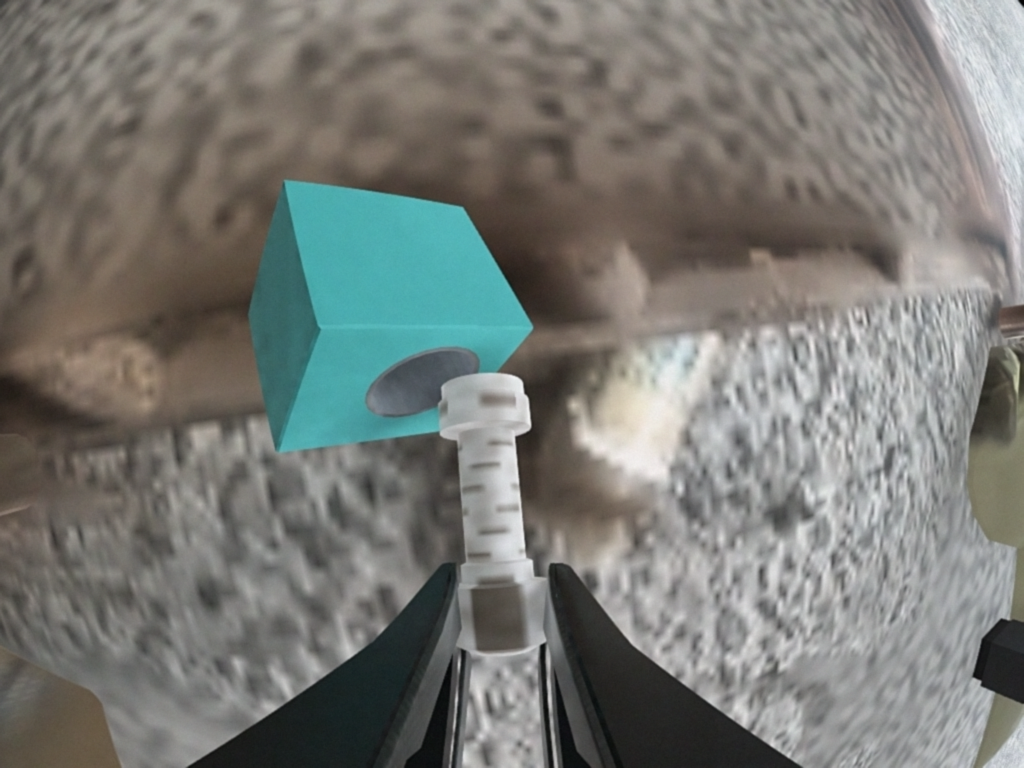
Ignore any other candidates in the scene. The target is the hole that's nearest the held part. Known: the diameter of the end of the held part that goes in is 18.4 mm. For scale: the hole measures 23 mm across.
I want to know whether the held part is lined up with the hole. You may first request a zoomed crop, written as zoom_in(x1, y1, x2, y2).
zoom_in(210, 198, 780, 768)
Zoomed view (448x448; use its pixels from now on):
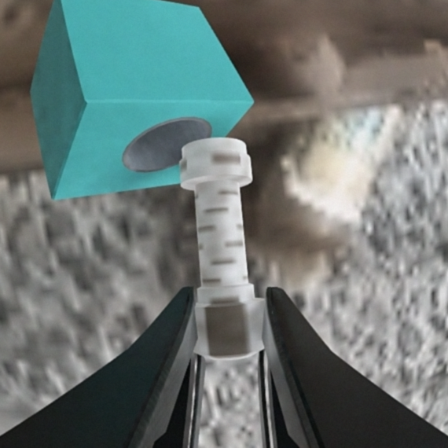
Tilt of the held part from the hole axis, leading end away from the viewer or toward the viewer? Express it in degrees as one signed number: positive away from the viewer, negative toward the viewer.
-6
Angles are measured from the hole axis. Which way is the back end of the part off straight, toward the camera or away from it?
Away from the camera, by 6°.
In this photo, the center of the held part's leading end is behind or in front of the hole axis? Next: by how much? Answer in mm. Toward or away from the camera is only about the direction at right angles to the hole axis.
1.2 mm behind
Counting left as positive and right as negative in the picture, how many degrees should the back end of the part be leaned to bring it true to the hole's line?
-20°
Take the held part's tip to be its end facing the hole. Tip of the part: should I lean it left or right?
Left.
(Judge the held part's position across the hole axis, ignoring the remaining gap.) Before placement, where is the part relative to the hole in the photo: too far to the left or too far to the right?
It's too far to the right.
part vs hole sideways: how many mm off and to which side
11.1 mm, right
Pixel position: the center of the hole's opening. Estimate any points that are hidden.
[167, 146]
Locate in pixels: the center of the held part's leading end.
[213, 146]
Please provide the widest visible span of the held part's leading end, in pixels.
64
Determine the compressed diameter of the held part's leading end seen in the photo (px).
20
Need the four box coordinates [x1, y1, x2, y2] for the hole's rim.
[126, 119, 207, 170]
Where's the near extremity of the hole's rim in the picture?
[156, 127]
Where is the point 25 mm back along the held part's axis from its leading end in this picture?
[221, 241]
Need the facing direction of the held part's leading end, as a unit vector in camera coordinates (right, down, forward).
[-0.09, -0.95, 0.31]
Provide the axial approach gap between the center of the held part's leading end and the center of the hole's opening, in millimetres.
5.0
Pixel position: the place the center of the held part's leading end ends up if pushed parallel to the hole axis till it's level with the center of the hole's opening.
[206, 131]
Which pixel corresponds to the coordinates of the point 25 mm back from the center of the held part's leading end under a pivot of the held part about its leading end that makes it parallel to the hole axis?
[254, 230]
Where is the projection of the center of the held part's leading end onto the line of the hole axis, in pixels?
[174, 162]
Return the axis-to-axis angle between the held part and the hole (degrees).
21
